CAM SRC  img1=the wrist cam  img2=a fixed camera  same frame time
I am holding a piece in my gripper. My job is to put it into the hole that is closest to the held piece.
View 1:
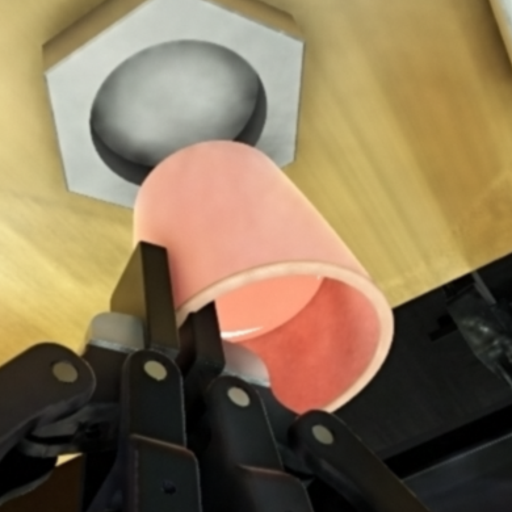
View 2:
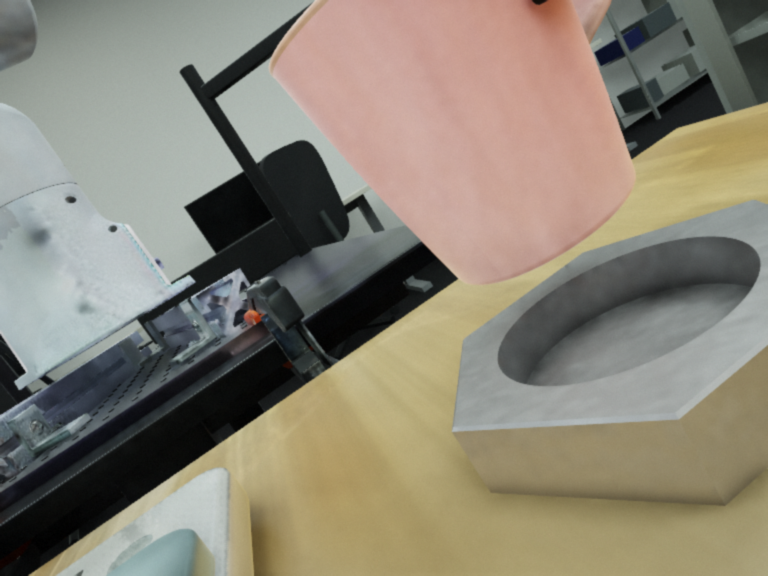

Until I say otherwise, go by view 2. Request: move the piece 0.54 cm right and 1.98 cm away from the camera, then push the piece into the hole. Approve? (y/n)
No. That move goes the wrong way. Tilt the piece's rear end 3° right and 4° away from the camera, pivoting on its leading end. Shift the piece 0.54 cm right and 1.98 cm toward the camera. Then guide it straight in.
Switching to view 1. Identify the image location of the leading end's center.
[208, 203]
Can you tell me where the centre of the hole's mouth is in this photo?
[179, 121]
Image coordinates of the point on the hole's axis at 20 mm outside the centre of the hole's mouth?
[189, 161]
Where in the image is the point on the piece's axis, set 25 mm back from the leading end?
[228, 254]
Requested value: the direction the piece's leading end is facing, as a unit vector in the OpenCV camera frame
[-0.18, -0.64, 0.74]
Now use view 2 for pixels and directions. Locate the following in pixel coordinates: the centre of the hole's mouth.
[613, 305]
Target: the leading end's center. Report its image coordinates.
[543, 228]
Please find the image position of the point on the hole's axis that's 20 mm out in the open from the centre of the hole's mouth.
[570, 225]
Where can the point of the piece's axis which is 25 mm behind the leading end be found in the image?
[488, 142]
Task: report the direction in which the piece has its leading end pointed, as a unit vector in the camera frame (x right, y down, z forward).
[0.58, 0.78, 0.23]
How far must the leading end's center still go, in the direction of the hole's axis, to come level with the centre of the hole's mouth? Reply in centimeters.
1.73 cm
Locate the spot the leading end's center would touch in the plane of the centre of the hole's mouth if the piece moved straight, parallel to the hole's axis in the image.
[575, 287]
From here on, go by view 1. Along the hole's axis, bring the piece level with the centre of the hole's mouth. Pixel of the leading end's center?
[198, 169]
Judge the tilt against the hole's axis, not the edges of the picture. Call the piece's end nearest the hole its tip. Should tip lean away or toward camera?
toward
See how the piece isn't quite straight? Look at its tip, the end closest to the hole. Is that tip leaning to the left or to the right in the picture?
Left
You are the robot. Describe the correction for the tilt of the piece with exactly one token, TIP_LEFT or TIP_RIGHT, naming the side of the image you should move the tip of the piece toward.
TIP_RIGHT
